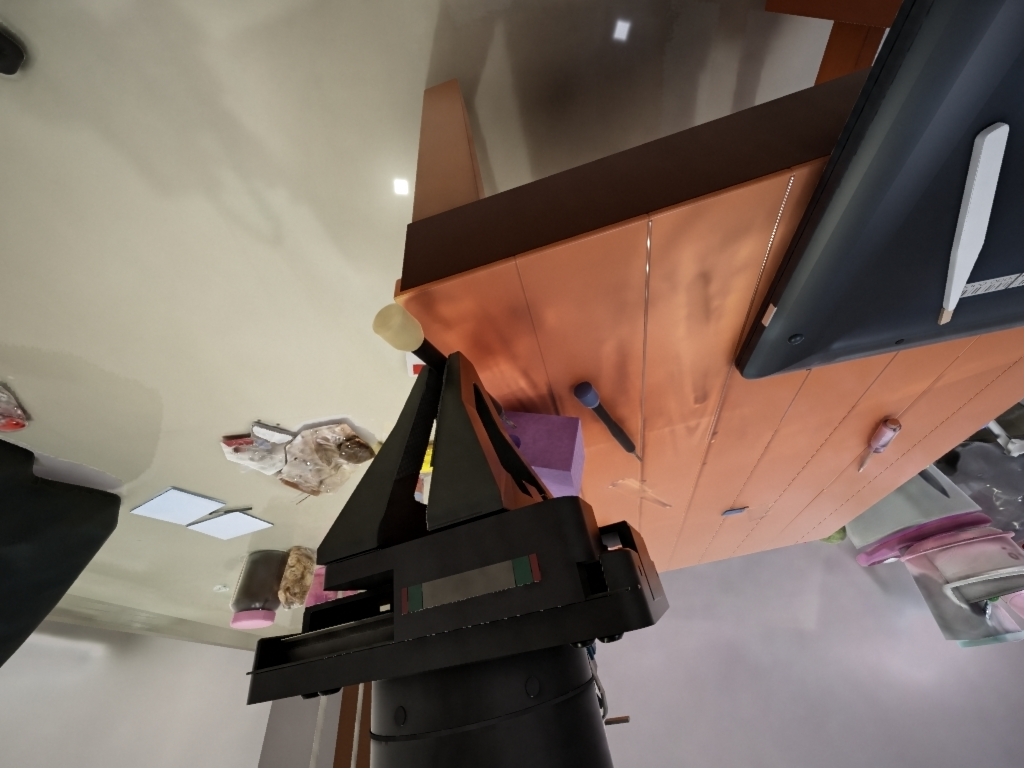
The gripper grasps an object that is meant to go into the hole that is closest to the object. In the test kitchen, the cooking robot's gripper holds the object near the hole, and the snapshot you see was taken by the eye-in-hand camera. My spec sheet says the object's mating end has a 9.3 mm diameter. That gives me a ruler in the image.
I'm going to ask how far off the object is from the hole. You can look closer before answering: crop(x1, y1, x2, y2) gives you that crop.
crop(470, 370, 570, 470)
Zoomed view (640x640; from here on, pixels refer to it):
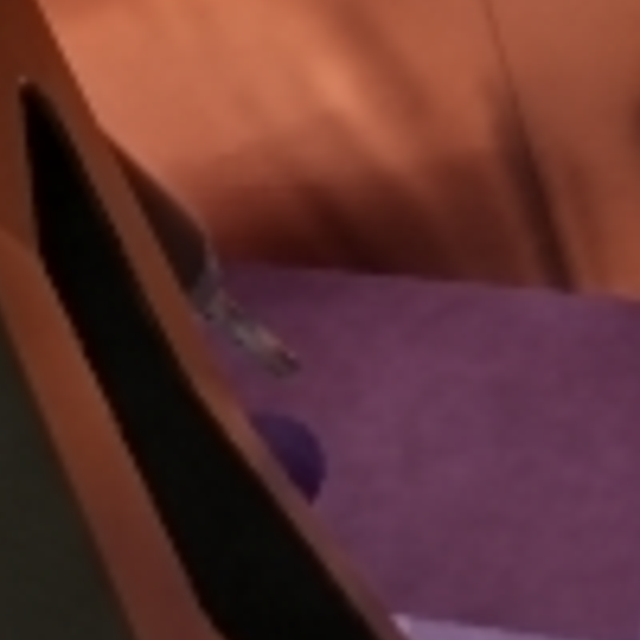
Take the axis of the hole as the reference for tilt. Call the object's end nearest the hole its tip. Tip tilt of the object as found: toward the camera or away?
As found, the tip is tilted 5.8° away from the camera.
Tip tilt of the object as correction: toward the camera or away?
As correction, the tip should be tilted 5.8° toward the camera.
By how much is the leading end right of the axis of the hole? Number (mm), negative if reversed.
6.8
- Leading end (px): [297, 377]
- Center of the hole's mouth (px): [257, 472]
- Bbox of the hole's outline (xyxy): [190, 412, 324, 535]
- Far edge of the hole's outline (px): [235, 418]
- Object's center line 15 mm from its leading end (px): [228, 318]
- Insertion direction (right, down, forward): [0.21, 0.62, 0.76]
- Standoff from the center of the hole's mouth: 14.1 mm
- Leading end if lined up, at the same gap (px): [223, 395]
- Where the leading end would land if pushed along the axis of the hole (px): [327, 455]
